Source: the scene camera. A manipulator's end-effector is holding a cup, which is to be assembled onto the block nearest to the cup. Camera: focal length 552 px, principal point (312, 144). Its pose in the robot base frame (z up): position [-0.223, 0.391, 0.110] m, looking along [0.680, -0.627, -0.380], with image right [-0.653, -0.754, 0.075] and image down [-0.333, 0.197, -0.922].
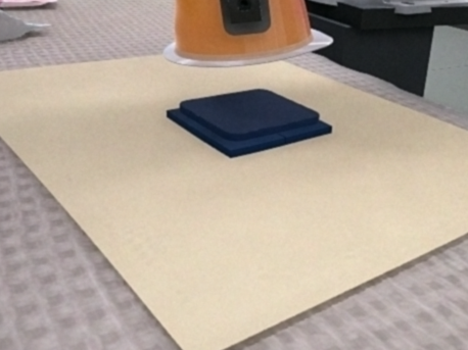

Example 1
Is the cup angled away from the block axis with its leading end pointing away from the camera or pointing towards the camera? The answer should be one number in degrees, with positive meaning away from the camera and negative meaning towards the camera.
1
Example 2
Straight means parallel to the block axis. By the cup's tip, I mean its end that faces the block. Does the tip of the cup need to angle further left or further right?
Further left
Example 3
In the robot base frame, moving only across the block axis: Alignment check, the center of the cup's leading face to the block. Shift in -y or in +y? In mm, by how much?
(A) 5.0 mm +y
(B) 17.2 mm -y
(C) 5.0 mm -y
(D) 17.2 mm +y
A
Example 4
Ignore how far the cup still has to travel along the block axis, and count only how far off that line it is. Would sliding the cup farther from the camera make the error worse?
Yes
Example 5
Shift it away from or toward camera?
Toward
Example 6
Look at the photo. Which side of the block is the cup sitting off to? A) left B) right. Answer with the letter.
A
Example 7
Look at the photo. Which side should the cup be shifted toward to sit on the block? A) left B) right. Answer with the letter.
B
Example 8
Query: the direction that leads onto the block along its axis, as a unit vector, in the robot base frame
[0.00, 0.00, -1.00]
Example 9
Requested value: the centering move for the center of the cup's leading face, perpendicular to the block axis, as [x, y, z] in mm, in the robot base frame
[-9.4, 5.0, 0.0]
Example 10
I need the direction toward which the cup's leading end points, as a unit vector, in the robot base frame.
[-0.07, -0.12, -0.99]
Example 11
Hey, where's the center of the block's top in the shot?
(249, 108)
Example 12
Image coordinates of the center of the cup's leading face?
(249, 44)
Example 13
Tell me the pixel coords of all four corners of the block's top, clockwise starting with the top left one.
(173, 101), (263, 87), (326, 114), (231, 135)
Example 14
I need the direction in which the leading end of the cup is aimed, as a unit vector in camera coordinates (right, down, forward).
[0.07, 0.91, 0.41]
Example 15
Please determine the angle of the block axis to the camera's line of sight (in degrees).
71 deg
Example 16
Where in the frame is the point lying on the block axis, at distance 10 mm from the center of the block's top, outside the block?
(250, 90)
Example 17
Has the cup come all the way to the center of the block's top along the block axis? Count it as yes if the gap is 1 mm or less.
no
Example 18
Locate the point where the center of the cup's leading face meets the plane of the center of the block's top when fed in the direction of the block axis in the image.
(247, 102)
